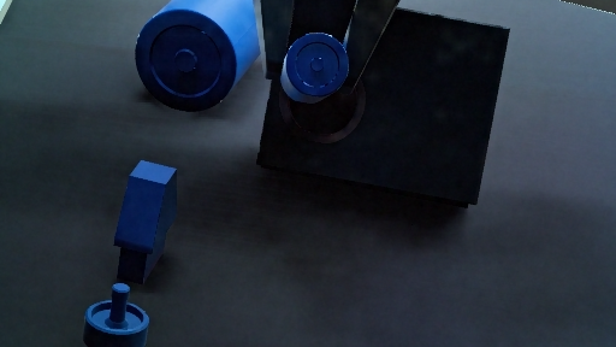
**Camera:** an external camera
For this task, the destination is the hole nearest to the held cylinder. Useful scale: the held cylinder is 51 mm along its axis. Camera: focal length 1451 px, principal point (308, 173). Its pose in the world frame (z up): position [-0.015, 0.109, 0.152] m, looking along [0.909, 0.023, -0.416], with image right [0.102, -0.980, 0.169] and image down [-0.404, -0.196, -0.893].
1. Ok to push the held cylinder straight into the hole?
No. Swing the held cylinder's back end 4° left, pivoting on its leading end. Shift the held cylinder 3.5 mm right and 6.0 mm down in the image. Then slide it straight in.
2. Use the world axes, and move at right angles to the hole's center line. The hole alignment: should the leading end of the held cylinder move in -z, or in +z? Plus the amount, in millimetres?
-z, 4.8 mm
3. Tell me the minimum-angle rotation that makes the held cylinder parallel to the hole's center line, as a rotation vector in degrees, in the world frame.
[-2, -2, -4]
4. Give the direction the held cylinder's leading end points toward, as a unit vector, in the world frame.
[0.91, 0.07, -0.41]
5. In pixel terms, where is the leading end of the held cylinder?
(307, 75)
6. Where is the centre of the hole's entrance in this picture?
(322, 99)
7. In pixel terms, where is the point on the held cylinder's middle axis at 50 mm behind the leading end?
(317, 65)
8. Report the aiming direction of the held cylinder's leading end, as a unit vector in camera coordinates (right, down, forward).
[-0.04, -0.02, 1.00]
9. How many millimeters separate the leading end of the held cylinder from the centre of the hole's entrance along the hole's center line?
Hard to tell when looking along the axis: about 4 to 44 mm. A look from the side would settle it.
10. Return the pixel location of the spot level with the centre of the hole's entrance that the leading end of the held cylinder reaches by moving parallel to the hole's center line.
(309, 77)
